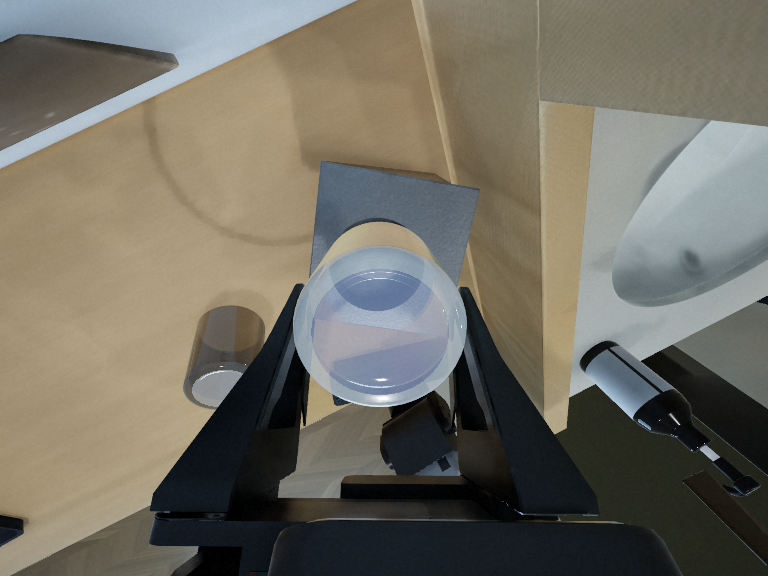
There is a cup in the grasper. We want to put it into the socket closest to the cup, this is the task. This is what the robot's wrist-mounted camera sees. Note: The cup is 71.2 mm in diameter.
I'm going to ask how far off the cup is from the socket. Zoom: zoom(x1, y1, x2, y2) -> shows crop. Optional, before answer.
zoom(270, 180, 470, 380)
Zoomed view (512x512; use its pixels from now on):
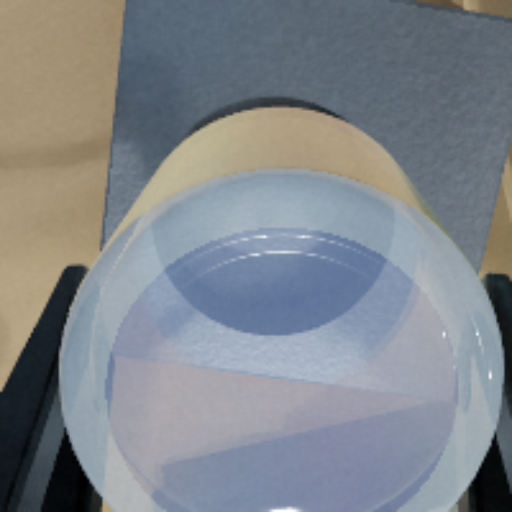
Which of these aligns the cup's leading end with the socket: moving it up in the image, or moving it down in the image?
down
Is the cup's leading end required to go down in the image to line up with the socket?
yes
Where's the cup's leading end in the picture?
[280, 256]
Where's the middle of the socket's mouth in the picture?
[273, 221]
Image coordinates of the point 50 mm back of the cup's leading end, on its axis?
[281, 327]
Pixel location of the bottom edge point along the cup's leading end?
[280, 392]
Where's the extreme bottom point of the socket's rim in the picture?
[274, 336]
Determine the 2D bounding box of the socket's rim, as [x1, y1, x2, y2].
[151, 97, 394, 335]
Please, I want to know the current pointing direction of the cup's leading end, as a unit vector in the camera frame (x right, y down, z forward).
[-0.02, -0.28, 0.96]
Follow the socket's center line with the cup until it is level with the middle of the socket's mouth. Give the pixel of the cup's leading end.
[277, 211]
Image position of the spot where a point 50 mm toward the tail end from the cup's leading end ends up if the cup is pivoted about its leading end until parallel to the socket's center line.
[284, 325]
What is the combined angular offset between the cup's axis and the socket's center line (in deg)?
1°
